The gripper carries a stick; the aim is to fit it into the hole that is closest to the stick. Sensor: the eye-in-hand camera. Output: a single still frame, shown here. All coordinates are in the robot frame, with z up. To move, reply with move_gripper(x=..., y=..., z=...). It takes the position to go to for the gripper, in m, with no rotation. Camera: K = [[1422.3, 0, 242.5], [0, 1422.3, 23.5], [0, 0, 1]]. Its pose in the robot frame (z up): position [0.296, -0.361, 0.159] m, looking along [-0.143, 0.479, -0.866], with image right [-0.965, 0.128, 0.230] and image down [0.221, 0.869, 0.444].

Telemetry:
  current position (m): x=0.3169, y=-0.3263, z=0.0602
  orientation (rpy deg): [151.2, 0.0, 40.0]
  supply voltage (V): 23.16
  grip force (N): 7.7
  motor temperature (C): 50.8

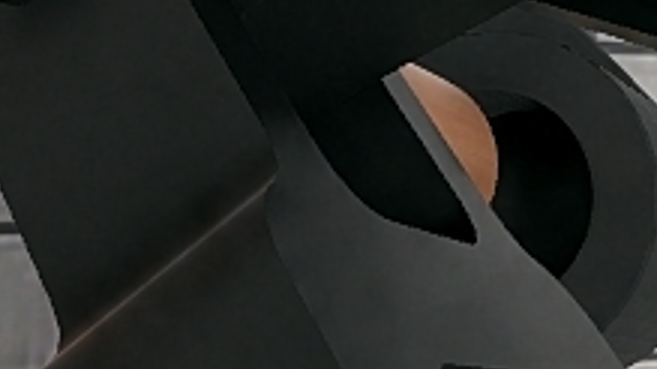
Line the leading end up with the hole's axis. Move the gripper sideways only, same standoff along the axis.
move_gripper(x=0.3120, y=-0.3257, z=0.0665)

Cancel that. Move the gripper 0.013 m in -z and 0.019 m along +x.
move_gripper(x=0.3359, y=-0.3263, z=0.0472)
